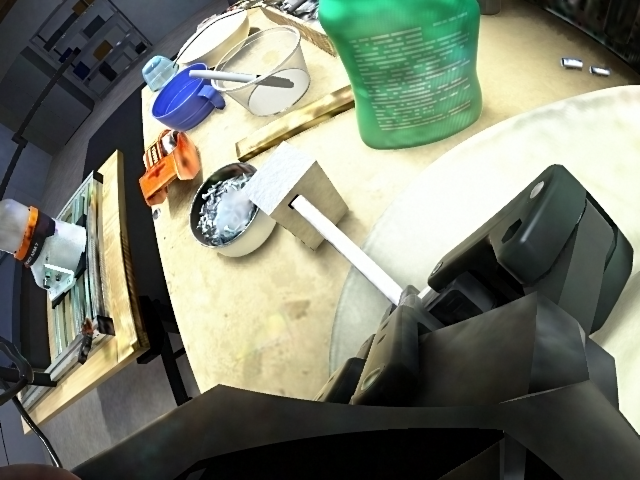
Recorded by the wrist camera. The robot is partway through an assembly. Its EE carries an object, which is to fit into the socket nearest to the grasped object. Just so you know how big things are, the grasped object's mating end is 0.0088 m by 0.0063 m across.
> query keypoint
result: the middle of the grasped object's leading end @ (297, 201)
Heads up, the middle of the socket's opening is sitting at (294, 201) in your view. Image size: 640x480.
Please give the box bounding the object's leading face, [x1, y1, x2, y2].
[290, 193, 304, 208]

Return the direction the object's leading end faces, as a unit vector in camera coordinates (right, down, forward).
[-0.63, -0.62, 0.47]

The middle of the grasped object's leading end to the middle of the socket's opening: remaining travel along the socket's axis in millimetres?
7 mm

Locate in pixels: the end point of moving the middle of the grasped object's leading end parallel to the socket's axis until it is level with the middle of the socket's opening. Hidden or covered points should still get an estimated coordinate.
(290, 195)

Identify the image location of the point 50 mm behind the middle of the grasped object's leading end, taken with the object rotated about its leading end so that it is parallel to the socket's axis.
(358, 246)

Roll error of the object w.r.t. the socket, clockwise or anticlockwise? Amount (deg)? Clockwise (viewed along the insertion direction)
Hard to tell from this view: probably between 12° clockwise and 17° anticlockwise. I'd look again from closer, or from another side.

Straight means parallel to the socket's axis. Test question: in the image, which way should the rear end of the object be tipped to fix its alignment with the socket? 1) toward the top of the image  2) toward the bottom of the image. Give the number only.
1

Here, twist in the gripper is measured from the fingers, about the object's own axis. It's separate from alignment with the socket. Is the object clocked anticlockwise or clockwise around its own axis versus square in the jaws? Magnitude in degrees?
Hard to tell from this view: somewhere between 22° clockwise and 7° anticlockwise. A closer look or another angle would help.

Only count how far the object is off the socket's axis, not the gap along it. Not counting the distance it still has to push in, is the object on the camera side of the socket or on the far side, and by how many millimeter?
On the camera side, 8 mm.

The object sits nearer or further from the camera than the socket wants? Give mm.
Nearer, 8 mm.
